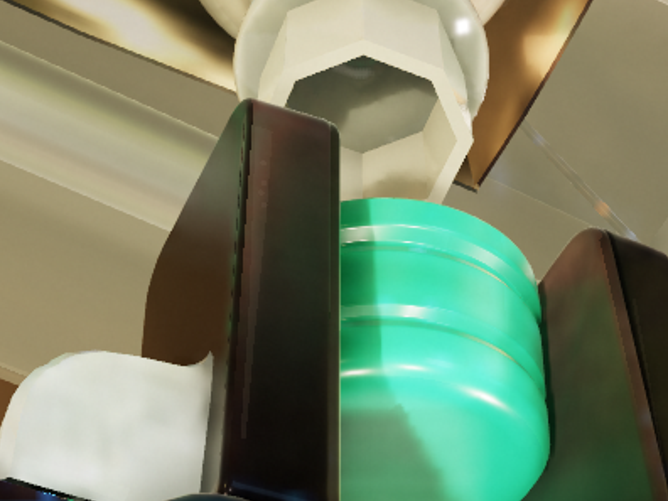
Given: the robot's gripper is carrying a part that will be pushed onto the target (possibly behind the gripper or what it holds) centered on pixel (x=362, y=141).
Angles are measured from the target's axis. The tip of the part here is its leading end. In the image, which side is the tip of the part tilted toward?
Right
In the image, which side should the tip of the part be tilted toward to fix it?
Left
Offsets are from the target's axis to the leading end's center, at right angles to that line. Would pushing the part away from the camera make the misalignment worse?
Yes
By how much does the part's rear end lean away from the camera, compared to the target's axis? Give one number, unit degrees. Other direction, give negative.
17.3
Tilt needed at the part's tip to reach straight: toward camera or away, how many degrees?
Away, 17.3°
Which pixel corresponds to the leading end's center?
(382, 296)
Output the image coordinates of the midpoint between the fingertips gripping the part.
(413, 256)
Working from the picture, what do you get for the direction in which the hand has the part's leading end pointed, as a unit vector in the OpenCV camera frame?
[0.03, -0.76, 0.65]
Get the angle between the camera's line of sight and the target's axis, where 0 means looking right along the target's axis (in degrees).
27.9°
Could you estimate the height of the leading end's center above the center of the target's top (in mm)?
22 mm
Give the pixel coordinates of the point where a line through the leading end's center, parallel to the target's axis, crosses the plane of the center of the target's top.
(376, 166)
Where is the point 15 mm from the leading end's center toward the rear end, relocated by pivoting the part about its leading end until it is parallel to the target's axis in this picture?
(387, 409)
